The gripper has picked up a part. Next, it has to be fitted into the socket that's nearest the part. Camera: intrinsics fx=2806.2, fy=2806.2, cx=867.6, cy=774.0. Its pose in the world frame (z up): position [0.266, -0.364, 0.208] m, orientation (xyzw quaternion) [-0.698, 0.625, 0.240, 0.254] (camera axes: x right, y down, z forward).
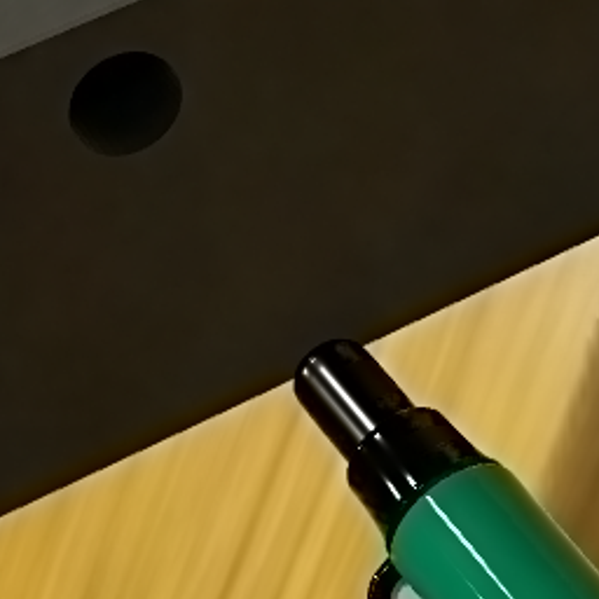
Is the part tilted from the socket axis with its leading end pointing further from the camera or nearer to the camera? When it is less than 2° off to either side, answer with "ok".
nearer
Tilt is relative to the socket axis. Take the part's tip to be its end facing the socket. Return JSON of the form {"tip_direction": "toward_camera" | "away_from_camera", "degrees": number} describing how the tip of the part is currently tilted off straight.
{"tip_direction": "toward_camera", "degrees": 10}
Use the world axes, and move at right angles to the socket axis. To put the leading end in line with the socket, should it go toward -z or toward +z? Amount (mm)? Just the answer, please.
5 mm +z
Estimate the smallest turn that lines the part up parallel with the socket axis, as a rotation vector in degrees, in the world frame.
[-8, 6, 3]
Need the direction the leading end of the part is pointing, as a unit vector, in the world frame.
[0.63, 0.76, 0.17]
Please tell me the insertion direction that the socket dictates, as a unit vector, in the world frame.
[0.59, 0.81, 0.00]
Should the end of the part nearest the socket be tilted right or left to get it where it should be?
right
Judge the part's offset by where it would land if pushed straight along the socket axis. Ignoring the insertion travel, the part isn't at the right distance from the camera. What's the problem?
It's too far from the camera.
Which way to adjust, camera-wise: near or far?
Near.
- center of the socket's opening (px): [126, 104]
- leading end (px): [320, 361]
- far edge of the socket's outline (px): [154, 142]
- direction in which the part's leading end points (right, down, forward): [-0.62, -0.70, 0.36]
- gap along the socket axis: 30 mm
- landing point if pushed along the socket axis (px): [161, 152]
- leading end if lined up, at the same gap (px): [286, 316]
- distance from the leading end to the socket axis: 6 mm
